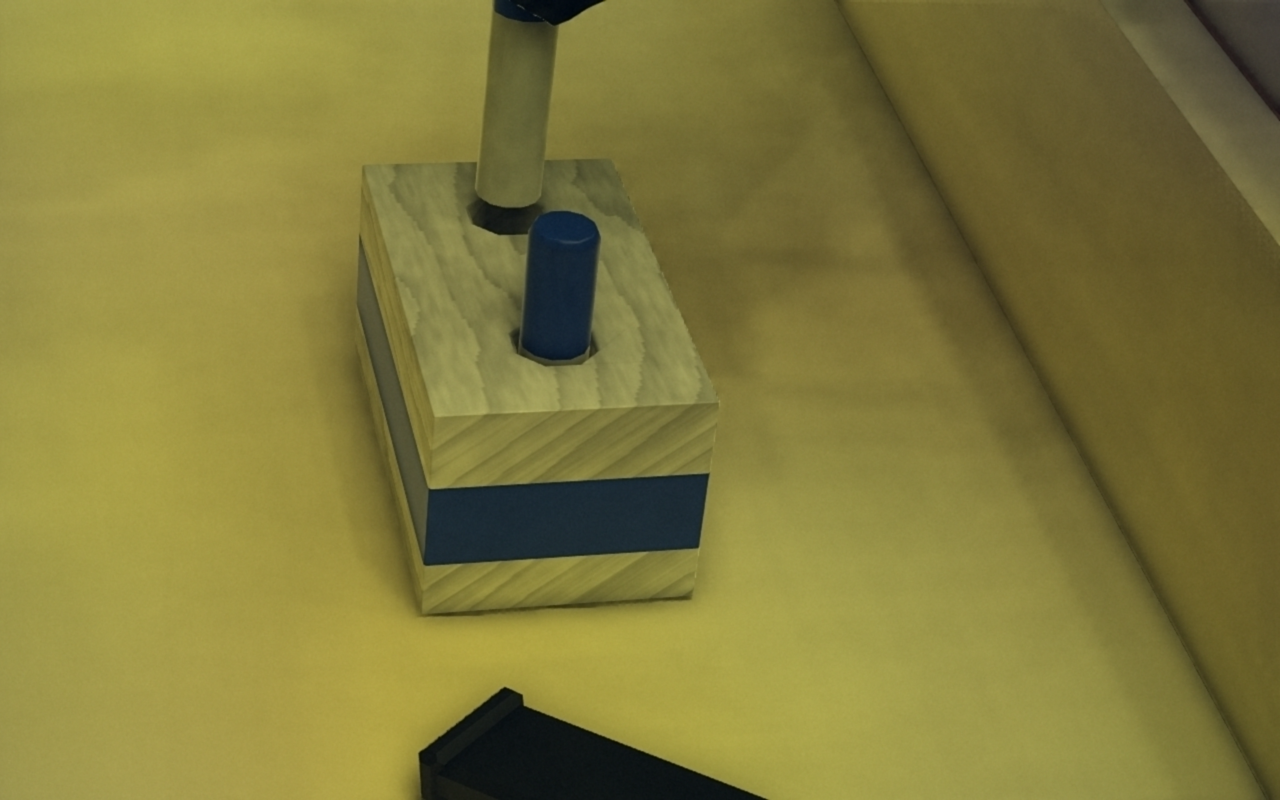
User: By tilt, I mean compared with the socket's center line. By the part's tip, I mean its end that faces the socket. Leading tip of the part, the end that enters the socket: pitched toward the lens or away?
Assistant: Toward the lens

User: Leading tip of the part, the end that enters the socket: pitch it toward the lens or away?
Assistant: Away
